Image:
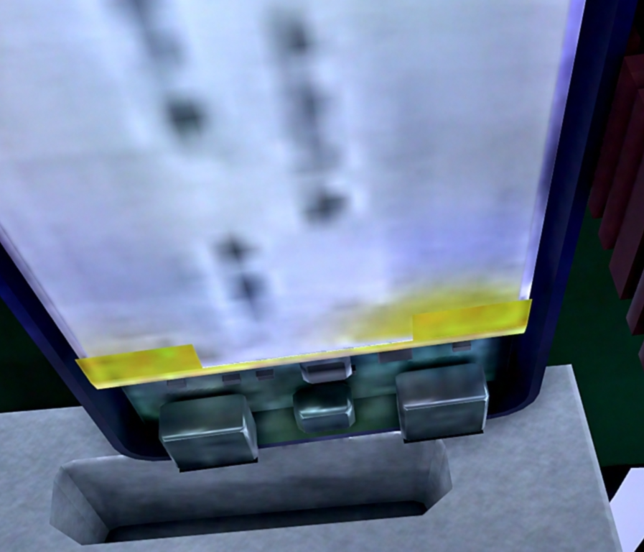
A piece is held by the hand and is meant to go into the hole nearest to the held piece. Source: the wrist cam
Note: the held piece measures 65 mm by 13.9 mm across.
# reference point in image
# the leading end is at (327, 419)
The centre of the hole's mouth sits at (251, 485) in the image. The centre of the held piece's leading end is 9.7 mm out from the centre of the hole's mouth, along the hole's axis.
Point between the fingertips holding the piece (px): (266, 111)
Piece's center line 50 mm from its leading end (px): (287, 232)
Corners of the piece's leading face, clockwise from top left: (148, 410), (501, 364), (517, 429), (146, 477)
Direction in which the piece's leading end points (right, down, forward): [0.10, 0.56, 0.82]
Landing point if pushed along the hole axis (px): (328, 443)
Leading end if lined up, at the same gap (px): (245, 463)
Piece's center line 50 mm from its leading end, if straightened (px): (315, 230)
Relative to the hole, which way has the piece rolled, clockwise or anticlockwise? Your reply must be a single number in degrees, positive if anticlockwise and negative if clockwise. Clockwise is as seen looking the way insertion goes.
1
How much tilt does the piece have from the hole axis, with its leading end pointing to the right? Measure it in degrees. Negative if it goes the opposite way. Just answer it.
4
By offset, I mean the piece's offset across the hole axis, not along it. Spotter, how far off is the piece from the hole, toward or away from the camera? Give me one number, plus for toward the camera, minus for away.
-5.0 mm
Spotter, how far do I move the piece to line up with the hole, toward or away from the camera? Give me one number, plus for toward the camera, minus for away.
+5.0 mm
